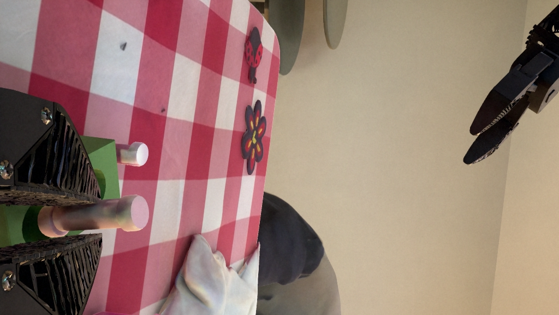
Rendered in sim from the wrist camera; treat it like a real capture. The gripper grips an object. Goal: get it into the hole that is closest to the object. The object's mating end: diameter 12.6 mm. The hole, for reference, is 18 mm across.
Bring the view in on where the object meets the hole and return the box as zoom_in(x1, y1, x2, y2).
zoom_in(0, 100, 200, 300)
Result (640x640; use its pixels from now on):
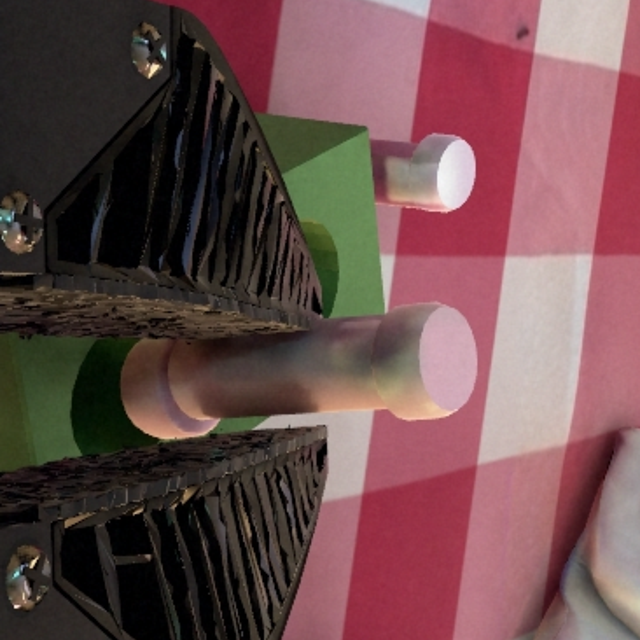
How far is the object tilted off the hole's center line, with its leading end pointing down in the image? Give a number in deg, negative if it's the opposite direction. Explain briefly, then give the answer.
Leading end at (155, 385)
30 mm back along its center line: (376, 367)
If it were straight, that would be at (383, 425)
The difference has a component of 55.2 px up in the image
At about 9.19 px/mm, that's 55.2 / 9.19 = 6.0 mm
Its back end leans asin(6.0 / 30) = 12° that way, so its leading end points down in the image
Final answer: 12
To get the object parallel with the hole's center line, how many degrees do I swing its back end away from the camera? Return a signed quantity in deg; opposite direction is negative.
6
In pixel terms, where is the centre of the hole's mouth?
(127, 393)
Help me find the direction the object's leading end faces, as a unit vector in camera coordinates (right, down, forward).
[-0.95, 0.10, 0.31]
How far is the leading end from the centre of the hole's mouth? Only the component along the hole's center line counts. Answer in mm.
3.6 mm
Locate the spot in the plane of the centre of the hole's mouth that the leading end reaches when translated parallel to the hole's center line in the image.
(130, 380)
